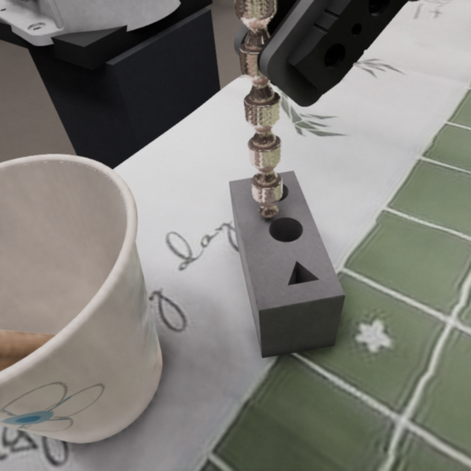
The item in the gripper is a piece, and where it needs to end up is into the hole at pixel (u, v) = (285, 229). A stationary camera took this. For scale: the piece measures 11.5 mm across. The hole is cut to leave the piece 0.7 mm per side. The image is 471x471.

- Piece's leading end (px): (268, 211)
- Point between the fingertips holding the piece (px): (283, 57)
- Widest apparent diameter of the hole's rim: 34 px
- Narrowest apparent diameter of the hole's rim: 25 px
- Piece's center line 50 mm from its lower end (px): (261, 89)
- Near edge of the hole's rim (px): (286, 242)
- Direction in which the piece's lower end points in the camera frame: [0.10, 0.72, 0.69]
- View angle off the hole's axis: 43°
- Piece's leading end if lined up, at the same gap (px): (285, 224)
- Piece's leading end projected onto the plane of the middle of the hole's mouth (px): (268, 216)
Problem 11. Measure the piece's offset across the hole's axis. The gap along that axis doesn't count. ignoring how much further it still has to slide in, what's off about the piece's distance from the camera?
it's too far
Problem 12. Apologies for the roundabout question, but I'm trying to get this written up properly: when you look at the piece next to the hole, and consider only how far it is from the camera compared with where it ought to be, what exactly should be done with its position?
Move it closer to the camera
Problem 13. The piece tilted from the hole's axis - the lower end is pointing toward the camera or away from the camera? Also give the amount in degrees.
Toward, 4°
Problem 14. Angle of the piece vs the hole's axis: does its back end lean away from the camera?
Yes
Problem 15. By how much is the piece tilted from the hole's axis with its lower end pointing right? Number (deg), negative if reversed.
1
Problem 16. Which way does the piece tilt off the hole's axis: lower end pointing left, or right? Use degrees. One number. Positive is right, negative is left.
1
